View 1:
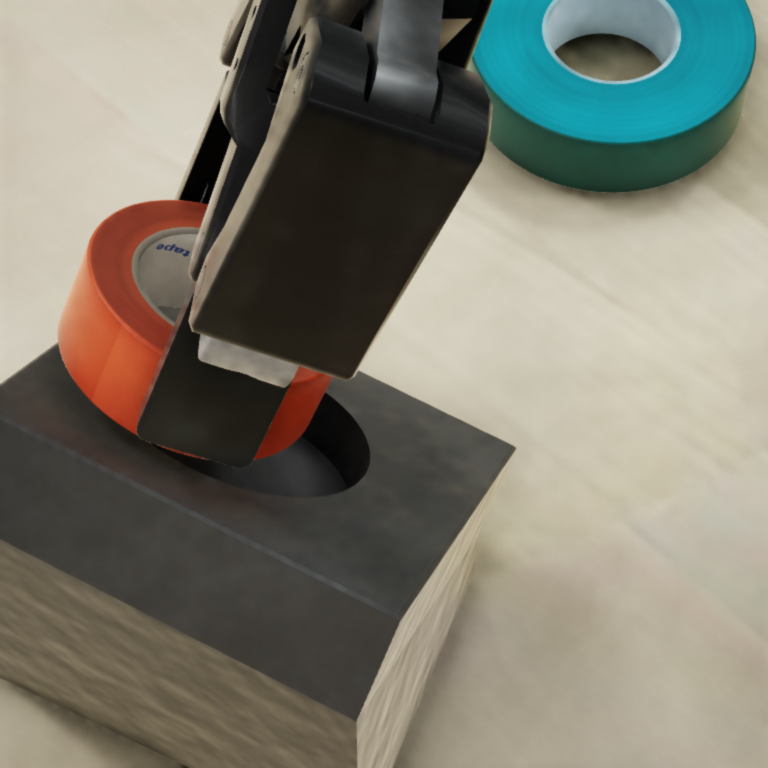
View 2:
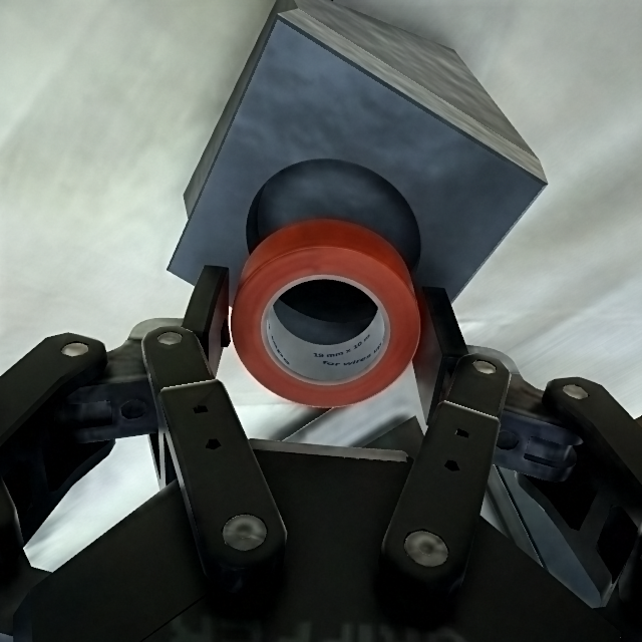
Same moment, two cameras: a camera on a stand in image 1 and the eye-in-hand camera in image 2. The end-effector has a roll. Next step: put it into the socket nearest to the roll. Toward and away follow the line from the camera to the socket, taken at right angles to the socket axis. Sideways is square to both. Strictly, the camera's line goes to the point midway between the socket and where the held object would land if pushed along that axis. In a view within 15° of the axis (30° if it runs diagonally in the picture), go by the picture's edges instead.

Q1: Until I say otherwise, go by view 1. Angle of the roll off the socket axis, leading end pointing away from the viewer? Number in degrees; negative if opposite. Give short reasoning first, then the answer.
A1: If it were straight, the roll would be seen about 63° from end-on
It's seen about 53° from end-on
Its tail end leans 63 - 53 = 10° toward the viewer, so its leading end points away from the viewer
Final answer: 10
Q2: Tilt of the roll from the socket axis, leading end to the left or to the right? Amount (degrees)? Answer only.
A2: 4° left
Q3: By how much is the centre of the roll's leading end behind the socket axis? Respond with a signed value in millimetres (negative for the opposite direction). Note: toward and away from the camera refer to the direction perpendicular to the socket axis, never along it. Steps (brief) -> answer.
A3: View 1: leading end at (189, 364), socket at (243, 416)
View 2: leading end at (325, 298), socket at (330, 245)
Let g be the gap along the axis, d the offset away from view 1's camera, and s the offset to the right in view 1
s ≈ -13.3 mm
In view 1 it looks 5.7 mm out along the axis: 0.89 g + 0.46 d + 0.01 s = 5.7
In view 2 it looks 5.7 mm across the axis (right is positive): -0.99 d - 0.15 s = 5.7
Solving: g = 8.5 mm, d = -3.7 mm
Final answer: -3.7
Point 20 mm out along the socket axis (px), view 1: (275, 330)
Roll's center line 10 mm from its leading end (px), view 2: (325, 314)
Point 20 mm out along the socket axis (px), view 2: (316, 274)
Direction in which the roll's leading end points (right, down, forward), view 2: [0.01, -0.50, 0.87]
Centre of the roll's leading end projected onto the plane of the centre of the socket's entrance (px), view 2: (330, 286)
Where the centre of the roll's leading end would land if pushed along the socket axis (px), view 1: (175, 401)
